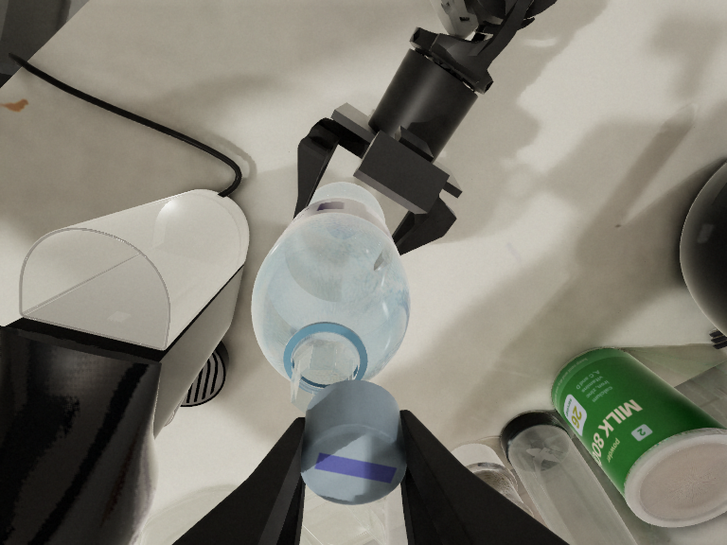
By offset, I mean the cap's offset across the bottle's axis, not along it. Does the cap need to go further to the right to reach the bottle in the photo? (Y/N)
N

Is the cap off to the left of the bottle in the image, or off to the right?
It's off to the right.

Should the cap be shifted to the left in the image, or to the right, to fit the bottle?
It should be shifted to the left.

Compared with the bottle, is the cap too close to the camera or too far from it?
Too close

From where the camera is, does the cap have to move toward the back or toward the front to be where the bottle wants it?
back
